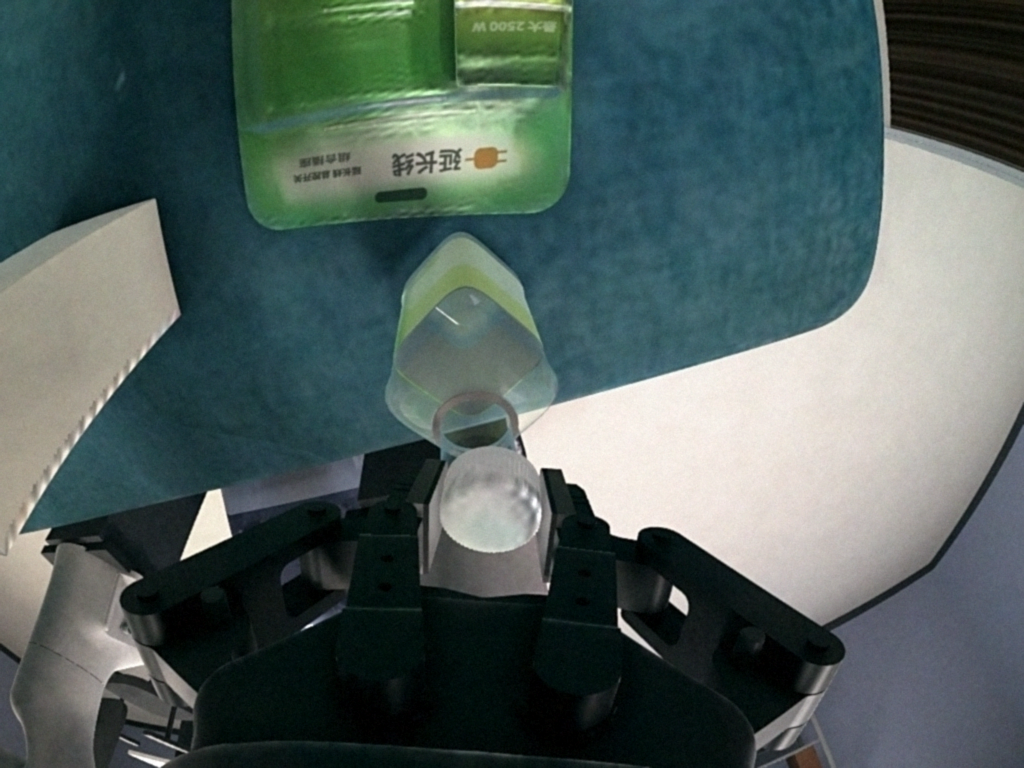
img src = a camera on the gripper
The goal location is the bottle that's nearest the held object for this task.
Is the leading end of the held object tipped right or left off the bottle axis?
Right

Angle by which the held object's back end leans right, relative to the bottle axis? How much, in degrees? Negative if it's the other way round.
-7.9

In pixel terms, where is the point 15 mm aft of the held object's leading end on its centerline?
[490, 514]

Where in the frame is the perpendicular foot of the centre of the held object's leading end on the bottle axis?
[480, 473]

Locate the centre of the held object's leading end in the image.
[492, 484]

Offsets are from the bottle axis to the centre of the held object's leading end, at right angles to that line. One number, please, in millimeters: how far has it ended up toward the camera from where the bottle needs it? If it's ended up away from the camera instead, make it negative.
-6.0 mm

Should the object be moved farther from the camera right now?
No

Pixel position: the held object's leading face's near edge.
[489, 445]

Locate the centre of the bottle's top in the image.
[475, 428]

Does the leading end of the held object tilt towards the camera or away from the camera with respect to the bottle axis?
Away

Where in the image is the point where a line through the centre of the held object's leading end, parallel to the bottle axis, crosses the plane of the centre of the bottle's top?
[486, 439]

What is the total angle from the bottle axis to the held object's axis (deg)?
11.1°
